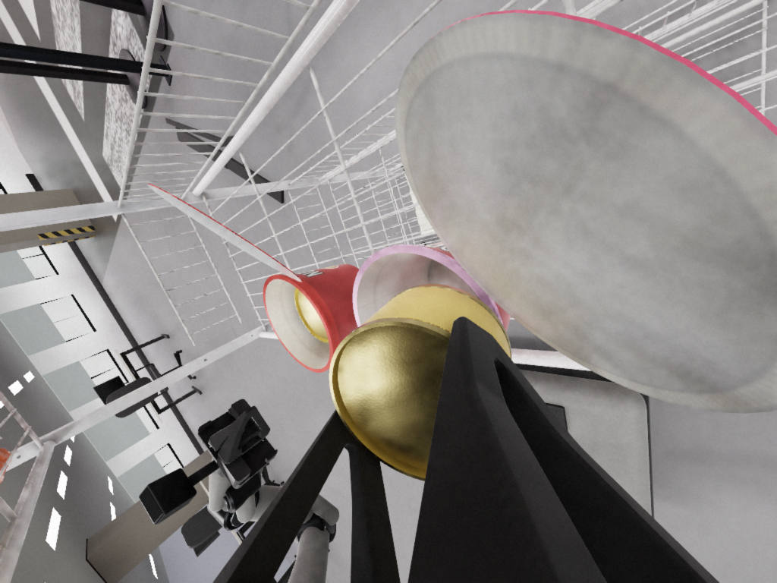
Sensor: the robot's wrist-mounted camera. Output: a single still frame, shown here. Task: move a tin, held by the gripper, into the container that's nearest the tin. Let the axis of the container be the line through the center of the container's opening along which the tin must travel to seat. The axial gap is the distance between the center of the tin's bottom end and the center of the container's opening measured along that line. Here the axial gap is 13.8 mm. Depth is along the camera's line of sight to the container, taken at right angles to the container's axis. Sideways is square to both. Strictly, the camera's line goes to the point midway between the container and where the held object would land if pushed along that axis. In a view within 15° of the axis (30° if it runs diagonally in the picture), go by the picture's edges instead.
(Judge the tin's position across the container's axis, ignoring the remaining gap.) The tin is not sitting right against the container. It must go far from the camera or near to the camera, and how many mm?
Far from the camera, by 15.4 mm.
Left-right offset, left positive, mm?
-13.9 mm
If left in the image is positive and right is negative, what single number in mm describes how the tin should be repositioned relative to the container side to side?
+13.9 mm
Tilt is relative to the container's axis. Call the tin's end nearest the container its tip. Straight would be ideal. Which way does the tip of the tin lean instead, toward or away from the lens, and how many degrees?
Away from the lens, 14°
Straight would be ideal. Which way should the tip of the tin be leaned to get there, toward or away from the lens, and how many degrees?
Toward the lens, 14°
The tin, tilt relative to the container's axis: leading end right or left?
left
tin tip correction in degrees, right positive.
7
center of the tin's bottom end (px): (437, 348)
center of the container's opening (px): (415, 329)
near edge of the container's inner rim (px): (462, 278)
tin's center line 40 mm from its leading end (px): (407, 407)
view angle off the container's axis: 46 degrees
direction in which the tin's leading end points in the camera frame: [0.40, -0.31, 0.86]
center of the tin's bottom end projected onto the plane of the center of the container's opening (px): (450, 333)
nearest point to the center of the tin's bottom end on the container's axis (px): (401, 342)
